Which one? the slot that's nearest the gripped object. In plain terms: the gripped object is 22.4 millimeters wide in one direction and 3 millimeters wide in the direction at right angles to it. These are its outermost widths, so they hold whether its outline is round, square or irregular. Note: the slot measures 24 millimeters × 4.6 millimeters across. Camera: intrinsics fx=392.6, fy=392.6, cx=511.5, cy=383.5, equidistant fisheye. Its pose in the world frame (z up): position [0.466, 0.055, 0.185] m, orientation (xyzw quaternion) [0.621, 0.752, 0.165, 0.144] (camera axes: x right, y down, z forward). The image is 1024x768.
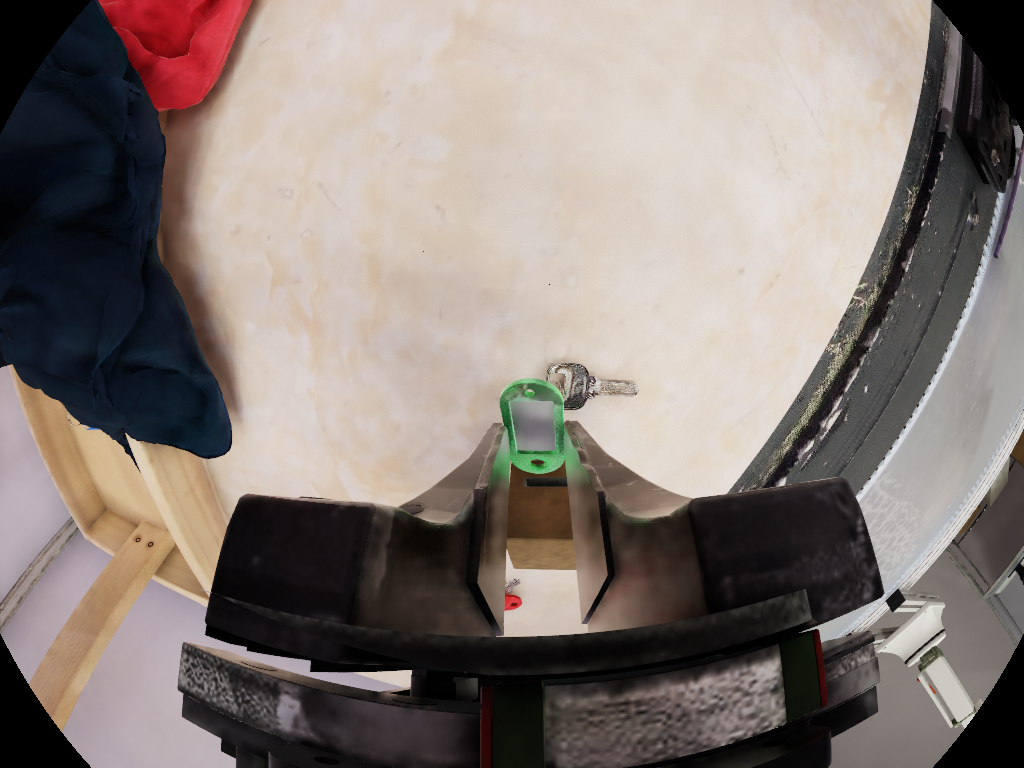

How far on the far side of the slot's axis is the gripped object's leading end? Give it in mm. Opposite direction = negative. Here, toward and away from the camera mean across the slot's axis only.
-4.0

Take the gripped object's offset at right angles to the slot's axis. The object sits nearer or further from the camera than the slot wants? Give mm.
Nearer, 4.0 mm.

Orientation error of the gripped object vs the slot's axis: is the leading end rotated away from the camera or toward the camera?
toward

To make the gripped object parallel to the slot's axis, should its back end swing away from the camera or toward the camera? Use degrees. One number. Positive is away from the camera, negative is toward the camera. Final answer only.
-4

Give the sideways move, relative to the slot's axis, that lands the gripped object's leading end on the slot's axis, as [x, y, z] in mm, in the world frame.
[-2.9, 4.8, -3.8]

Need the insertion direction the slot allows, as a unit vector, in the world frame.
[0.90, 0.29, -0.32]

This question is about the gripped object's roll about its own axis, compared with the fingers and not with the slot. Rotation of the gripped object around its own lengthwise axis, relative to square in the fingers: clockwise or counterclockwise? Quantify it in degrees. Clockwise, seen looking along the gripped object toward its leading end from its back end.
7 deg clockwise

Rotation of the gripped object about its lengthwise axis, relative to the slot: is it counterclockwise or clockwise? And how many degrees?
1 deg clockwise
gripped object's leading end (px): (538, 471)
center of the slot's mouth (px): (552, 482)
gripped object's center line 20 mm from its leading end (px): (535, 439)
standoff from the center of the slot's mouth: 16.1 mm
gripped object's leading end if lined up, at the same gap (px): (550, 462)
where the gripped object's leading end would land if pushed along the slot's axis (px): (540, 490)
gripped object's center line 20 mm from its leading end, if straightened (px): (535, 442)
